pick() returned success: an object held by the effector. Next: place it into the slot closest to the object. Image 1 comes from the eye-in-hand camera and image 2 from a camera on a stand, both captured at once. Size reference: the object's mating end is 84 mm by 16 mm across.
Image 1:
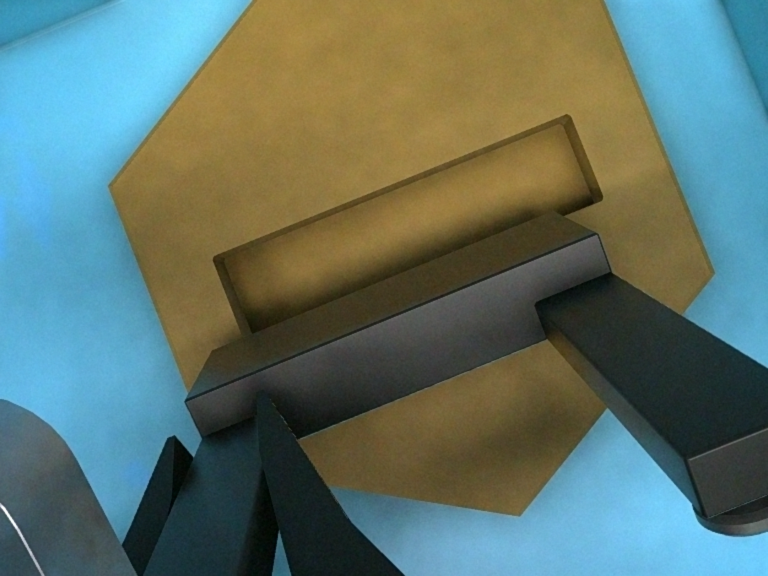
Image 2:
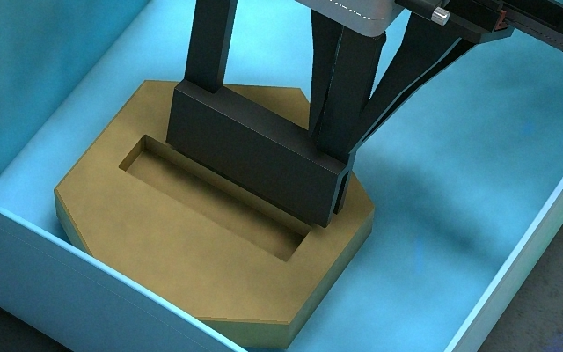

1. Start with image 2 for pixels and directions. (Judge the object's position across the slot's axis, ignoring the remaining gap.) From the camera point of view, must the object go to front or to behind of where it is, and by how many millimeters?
To front, 9 mm
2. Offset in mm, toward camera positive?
-9 mm
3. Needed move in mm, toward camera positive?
9 mm
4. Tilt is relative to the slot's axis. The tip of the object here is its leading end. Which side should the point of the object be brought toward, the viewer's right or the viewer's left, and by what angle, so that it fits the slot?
The viewer's right, 6.8°
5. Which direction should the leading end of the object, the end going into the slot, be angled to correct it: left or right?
right
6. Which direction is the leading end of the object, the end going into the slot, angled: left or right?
left
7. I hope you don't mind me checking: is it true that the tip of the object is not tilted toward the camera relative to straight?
No
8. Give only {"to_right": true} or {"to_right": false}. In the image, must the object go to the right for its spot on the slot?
{"to_right": false}
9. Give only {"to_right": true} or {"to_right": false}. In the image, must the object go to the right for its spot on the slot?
{"to_right": false}
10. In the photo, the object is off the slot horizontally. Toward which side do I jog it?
The left side
